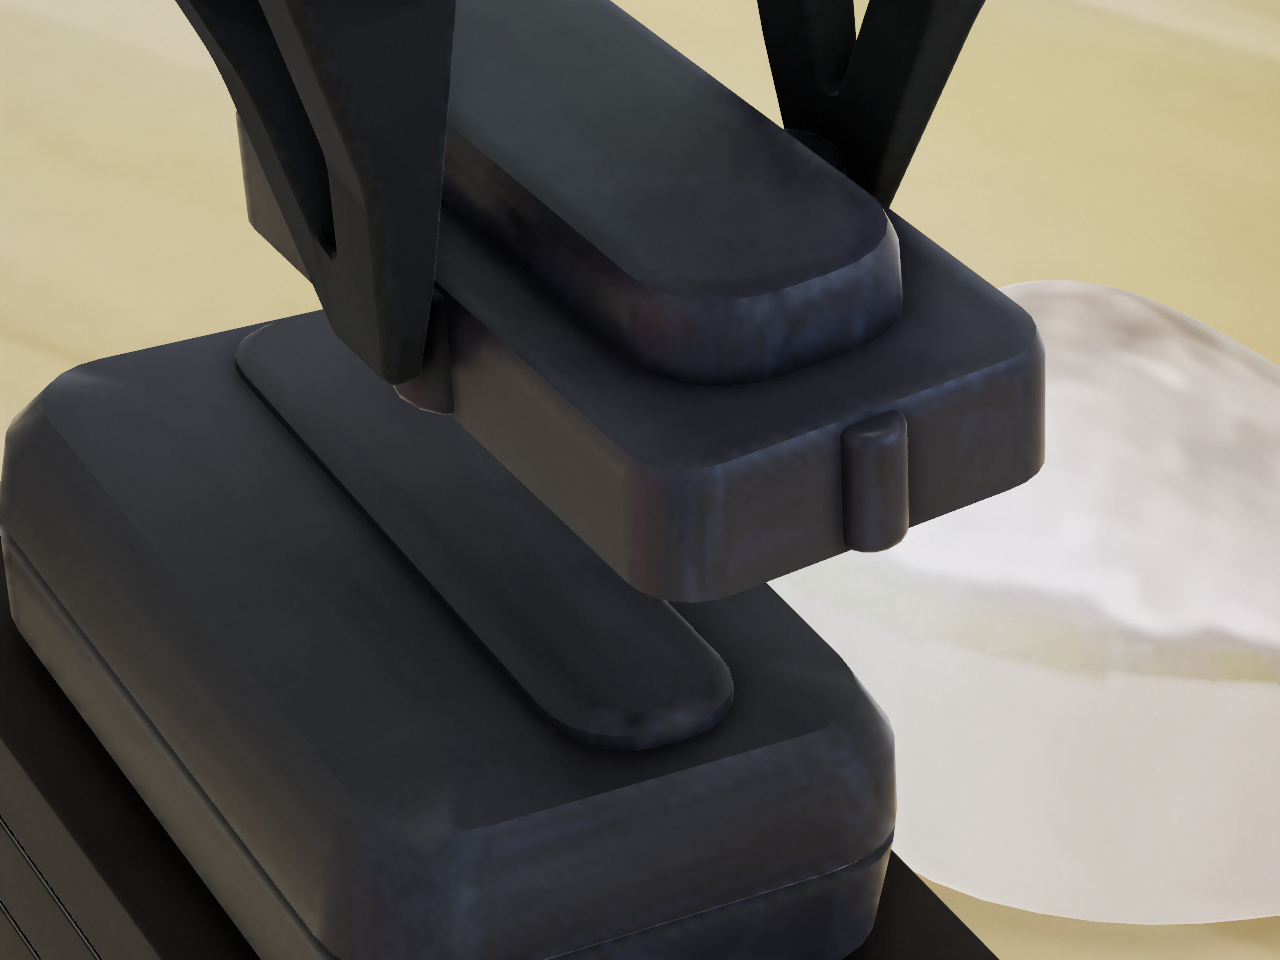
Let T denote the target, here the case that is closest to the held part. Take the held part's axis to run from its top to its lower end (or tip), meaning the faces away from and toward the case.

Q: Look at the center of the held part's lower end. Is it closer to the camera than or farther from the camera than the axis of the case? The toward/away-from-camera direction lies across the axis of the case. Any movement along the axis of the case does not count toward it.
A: closer

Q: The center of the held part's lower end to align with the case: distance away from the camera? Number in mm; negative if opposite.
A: 16.3

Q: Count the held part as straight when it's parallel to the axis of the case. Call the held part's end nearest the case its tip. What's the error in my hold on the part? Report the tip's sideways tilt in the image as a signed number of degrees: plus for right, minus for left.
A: 6°

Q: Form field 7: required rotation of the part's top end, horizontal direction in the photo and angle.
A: Right, 6°

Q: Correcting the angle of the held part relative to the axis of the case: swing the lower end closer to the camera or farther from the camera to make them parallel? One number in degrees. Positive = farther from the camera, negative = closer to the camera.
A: -1

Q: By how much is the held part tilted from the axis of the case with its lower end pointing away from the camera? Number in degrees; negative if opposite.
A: 1

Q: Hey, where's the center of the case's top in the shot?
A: (471, 497)

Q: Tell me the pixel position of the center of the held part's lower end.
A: (624, 325)

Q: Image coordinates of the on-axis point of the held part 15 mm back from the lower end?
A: (616, 206)

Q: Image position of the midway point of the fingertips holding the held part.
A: (614, 281)

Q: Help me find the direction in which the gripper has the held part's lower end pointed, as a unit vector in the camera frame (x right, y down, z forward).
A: [0.05, 0.83, 0.55]

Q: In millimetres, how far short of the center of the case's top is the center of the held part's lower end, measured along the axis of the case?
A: 34.0 mm

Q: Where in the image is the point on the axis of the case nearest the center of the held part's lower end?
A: (481, 245)

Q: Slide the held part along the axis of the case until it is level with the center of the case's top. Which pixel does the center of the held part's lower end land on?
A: (607, 581)
